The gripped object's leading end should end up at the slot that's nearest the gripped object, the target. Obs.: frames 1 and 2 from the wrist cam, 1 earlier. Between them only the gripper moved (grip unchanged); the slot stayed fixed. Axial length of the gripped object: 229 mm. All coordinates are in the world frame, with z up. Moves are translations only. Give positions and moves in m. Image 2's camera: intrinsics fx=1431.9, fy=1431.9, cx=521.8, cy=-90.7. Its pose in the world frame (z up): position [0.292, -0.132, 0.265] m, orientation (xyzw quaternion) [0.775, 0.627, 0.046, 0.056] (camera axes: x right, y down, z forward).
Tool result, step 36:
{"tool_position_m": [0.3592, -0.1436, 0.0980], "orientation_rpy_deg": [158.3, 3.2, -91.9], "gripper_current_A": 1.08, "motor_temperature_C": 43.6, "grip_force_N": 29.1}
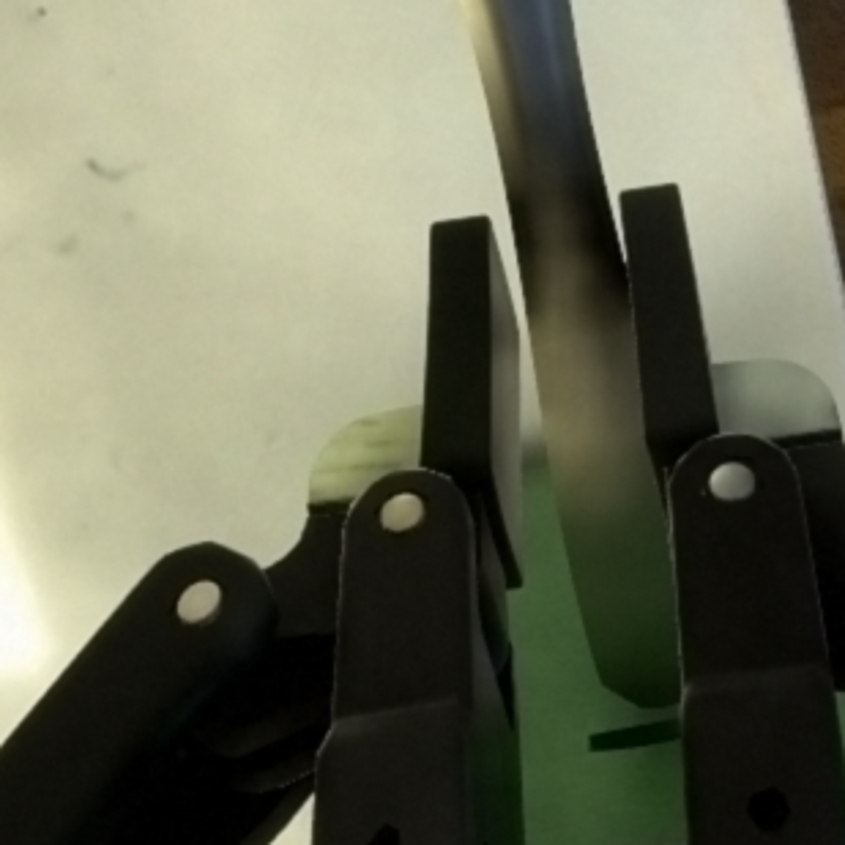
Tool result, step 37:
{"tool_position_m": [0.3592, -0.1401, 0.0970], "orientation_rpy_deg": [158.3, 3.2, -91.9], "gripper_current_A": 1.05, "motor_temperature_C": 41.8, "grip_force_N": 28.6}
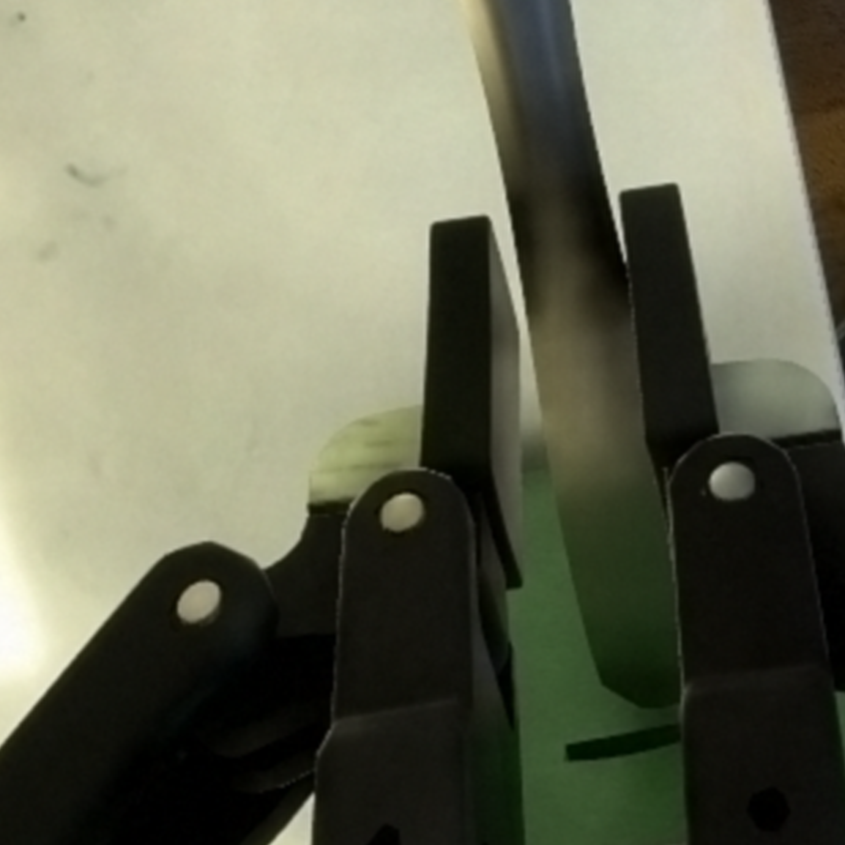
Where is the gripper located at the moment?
[0.3592, -0.1401, 0.0970]
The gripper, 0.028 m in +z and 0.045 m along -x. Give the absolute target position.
[0.3142, -0.1401, 0.1250]
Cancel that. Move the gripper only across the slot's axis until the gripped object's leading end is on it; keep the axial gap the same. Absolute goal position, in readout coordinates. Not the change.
[0.3592, -0.1457, 0.1031]
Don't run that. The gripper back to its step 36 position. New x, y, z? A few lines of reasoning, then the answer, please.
Now at [0.3592, -0.1401, 0.0970]
Move by [0.0000, -0.0035, 0.0010]
x: 0.3592 + 0.0000 = 0.3592
y: -0.1401 - 0.0035 = -0.1436
z: 0.0970 + 0.0010 = 0.0980
Answer: [0.3592, -0.1436, 0.0980]
